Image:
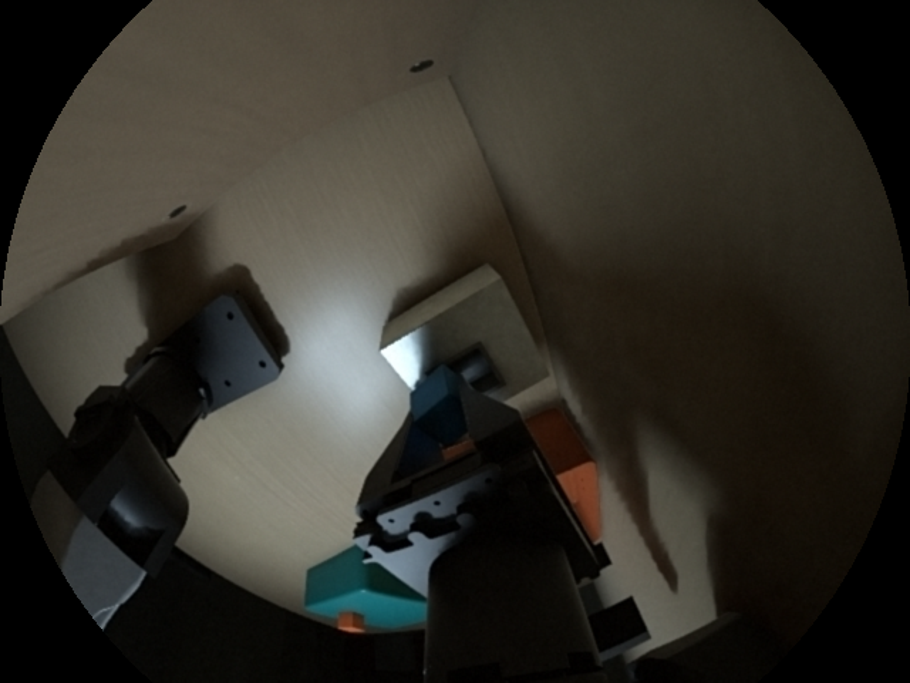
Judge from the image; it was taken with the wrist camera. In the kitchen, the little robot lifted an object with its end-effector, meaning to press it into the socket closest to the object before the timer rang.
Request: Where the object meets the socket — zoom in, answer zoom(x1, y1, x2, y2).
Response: zoom(370, 280, 580, 490)
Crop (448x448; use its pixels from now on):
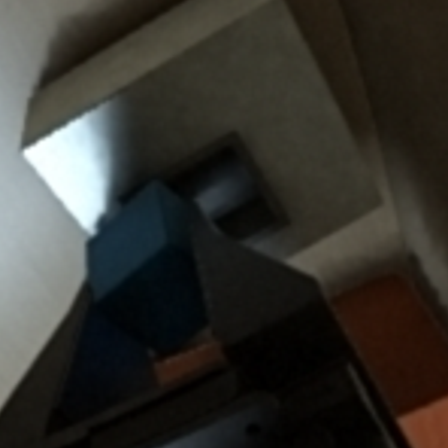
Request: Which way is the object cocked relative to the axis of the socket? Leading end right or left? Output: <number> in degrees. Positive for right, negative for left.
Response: 0
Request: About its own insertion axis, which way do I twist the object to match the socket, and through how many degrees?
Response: Clockwise, through 14 degrees.
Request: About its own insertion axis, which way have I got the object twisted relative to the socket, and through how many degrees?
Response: Counterclockwise, through 14 degrees.
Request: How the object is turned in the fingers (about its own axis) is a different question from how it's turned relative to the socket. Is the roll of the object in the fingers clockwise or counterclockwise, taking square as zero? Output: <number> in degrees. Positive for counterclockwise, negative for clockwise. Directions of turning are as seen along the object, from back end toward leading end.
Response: 14
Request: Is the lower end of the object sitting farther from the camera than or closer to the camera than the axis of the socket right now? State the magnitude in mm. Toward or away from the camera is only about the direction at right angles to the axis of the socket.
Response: 2.9 mm farther
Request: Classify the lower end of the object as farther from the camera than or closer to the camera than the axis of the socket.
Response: farther
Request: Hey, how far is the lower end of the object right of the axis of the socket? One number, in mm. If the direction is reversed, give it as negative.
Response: -16.9
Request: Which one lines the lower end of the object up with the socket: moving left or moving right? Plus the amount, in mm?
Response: 16.9 mm right
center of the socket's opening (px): [207, 211]
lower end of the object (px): [154, 237]
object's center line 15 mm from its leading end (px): [160, 270]
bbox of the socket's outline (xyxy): [131, 143, 278, 271]
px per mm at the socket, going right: 3.4
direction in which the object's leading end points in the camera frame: [-0.14, -0.46, 0.87]
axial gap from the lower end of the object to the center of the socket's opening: 3.0 mm
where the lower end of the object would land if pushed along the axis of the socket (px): [153, 231]
